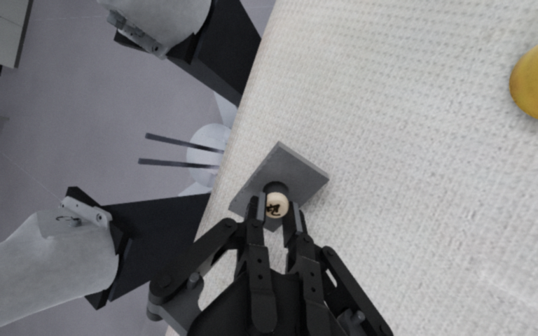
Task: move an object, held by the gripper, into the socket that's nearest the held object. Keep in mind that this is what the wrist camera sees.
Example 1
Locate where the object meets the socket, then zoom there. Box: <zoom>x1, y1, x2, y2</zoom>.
<zoom>220, 150, 320, 250</zoom>
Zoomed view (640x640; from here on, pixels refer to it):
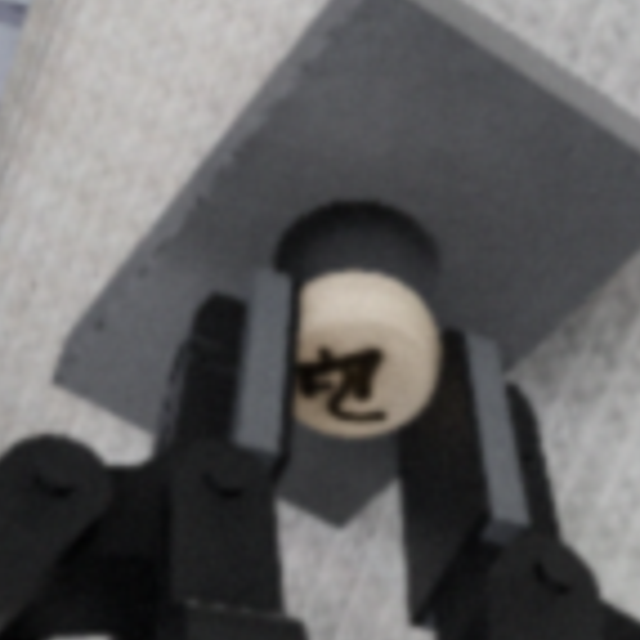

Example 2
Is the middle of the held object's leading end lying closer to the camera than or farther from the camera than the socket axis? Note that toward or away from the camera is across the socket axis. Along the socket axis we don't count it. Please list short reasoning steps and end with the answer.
Leading end at [353, 330], socket at [357, 268]
Gap along the axis ≈ 11.5 mm
Pushed straight in, it lands at [354, 281]
Its miss has a component of 13.2 px farther from the camera
Scale that way ≈ 5.0 px/mm
Offset = 13.2 / 5.0 = 2.6 mm
Answer: farther

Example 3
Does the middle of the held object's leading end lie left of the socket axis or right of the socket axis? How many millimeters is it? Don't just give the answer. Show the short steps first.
Leading end at [353, 330], socket at [357, 268]
Gap along the axis ≈ 11.5 mm
Pushed straight in, it lands at [354, 281]
Its miss has a component of 2.1 px left
Scale that way ≈ 6.33 px/mm
Offset = 2.1 / 6.33 = 0.3 mm
Answer: left, 0.3 mm

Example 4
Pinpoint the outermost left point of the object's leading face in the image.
[274, 329]

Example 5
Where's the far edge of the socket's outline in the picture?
[355, 332]

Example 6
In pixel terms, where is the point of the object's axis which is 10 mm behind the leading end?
[354, 375]

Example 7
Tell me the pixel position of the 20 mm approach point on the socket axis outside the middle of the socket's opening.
[355, 355]

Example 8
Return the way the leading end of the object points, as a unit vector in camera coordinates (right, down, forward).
[0.02, -0.50, 0.86]

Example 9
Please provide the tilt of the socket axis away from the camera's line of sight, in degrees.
38°

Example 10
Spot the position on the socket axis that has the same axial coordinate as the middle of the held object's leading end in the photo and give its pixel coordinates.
[356, 316]
